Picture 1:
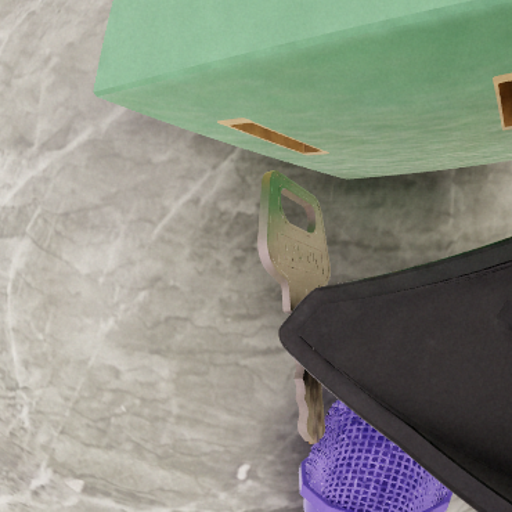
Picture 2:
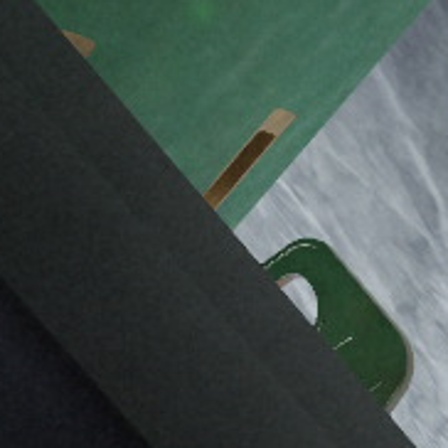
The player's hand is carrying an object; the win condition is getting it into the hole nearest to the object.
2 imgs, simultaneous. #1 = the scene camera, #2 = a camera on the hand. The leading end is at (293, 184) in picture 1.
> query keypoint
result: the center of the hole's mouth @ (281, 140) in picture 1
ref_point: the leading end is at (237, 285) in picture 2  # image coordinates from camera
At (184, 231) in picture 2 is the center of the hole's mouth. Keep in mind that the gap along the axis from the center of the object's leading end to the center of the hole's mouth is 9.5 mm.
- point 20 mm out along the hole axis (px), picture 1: (279, 235)
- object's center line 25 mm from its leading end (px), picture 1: (302, 306)
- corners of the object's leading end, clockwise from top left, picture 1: (262, 167), (271, 165), (319, 198), (311, 200)
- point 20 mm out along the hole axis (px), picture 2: (308, 359)
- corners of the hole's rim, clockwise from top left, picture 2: (259, 130), (276, 135), (113, 326), (91, 327)
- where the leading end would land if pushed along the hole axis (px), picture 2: (178, 224)
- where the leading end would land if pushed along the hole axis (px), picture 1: (294, 139)

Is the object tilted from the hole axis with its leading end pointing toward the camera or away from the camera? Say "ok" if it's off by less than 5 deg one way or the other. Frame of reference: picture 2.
away

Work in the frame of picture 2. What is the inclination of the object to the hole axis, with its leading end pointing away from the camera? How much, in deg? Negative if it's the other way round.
8

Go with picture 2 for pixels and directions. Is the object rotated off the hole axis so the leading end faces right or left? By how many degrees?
15 deg right

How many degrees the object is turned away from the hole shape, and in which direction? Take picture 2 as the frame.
2° clockwise

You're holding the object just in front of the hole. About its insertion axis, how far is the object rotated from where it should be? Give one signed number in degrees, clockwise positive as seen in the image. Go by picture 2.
+2°

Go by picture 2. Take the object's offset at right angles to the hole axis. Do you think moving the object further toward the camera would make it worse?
Yes
